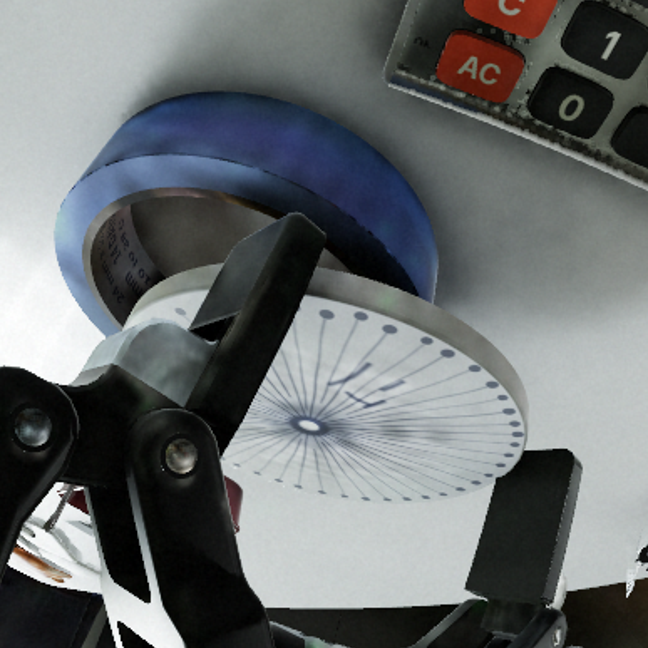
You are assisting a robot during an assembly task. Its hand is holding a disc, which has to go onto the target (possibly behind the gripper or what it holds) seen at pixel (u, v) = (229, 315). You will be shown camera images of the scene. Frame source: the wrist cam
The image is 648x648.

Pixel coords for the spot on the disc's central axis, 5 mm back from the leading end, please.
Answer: (316, 415)
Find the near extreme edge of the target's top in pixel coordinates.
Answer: (261, 165)
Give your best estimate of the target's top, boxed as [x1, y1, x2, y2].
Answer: [53, 156, 426, 421]
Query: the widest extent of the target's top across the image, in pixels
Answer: 395 px
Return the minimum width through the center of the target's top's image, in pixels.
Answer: 234 px
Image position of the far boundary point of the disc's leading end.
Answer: (285, 464)
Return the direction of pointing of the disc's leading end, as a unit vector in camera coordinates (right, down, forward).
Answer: [0.27, -0.71, 0.65]
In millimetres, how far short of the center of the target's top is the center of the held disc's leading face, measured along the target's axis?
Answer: 8 mm
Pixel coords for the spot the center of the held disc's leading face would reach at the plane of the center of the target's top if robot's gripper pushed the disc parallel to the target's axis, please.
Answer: (328, 372)
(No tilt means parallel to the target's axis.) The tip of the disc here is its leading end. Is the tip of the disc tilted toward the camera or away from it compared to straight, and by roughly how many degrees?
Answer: Toward the camera, 2°
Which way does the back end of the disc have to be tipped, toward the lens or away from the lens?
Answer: Toward the lens
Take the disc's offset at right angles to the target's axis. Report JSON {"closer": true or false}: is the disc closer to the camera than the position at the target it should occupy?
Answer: {"closer": false}
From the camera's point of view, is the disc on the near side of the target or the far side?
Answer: The far side.
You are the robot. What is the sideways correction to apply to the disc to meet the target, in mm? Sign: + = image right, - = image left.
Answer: -28 mm
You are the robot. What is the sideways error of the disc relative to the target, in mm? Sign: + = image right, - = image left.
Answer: +28 mm
